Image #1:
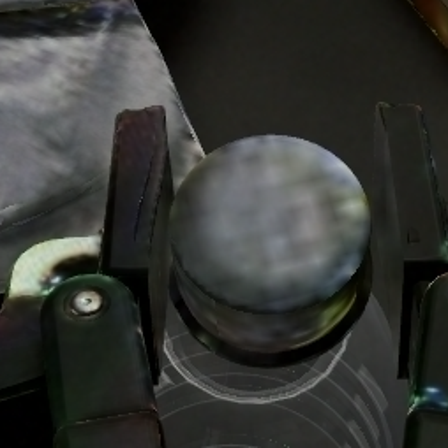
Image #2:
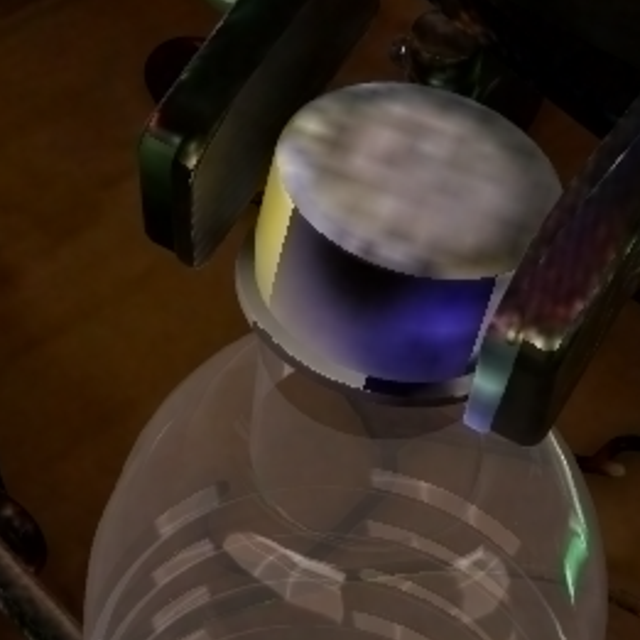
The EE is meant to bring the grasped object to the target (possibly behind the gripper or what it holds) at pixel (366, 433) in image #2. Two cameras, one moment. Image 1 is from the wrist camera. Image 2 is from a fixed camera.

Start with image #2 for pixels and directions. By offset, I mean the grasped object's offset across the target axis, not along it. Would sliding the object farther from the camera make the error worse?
Yes
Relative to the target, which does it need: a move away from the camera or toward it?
toward
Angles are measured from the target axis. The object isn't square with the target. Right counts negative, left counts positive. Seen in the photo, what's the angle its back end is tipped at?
-7°
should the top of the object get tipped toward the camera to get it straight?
yes
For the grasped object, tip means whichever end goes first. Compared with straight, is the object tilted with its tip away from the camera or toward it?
It's tilted with its tip toward the camera.
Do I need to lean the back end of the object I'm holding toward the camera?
Yes.
